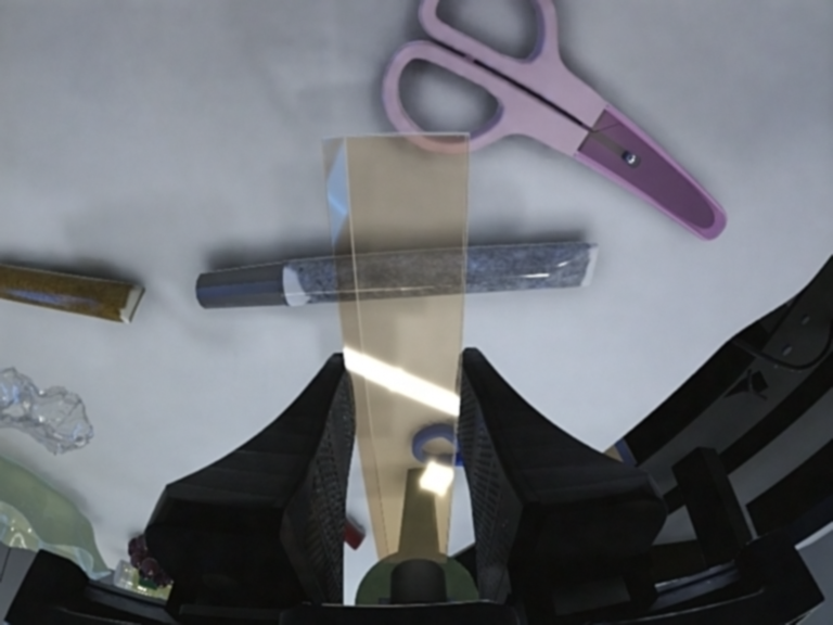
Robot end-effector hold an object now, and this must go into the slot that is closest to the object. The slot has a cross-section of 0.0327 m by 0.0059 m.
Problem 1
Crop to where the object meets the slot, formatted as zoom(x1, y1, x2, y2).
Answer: zoom(280, 375, 530, 625)
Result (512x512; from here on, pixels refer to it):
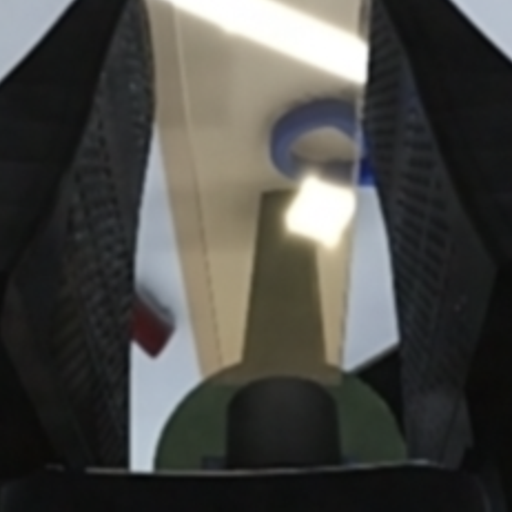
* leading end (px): (271, 381)
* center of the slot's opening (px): (277, 470)
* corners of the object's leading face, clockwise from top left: (202, 376), (340, 377), (340, 384), (201, 383)
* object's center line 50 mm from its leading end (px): (264, 249)
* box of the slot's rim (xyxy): [207, 456, 349, 481]
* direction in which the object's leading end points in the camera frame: [0.02, 0.86, 0.51]

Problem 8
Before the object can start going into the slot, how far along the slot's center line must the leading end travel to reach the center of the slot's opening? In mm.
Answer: Hard to tell from nearly end-on: about 20 to 42 mm. A side view would settle it.
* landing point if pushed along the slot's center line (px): (288, 413)
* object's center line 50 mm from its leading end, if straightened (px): (229, 300)

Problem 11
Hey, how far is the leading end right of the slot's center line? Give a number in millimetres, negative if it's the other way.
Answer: 2

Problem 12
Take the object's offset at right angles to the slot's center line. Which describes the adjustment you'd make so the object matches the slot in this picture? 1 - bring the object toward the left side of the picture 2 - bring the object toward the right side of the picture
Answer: 1

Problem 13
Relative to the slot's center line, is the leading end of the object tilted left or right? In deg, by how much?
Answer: left, 6°

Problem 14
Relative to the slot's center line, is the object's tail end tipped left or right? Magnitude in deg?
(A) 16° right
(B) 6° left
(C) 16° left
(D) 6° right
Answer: D

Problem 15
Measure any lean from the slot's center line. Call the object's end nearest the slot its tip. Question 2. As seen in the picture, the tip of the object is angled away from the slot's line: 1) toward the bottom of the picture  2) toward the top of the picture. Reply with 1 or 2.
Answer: 1

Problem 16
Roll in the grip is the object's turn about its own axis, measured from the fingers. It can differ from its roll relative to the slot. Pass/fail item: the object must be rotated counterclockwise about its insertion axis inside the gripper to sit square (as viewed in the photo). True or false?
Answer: True

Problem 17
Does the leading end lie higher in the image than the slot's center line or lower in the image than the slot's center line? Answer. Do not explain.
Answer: higher
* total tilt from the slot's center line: 12°
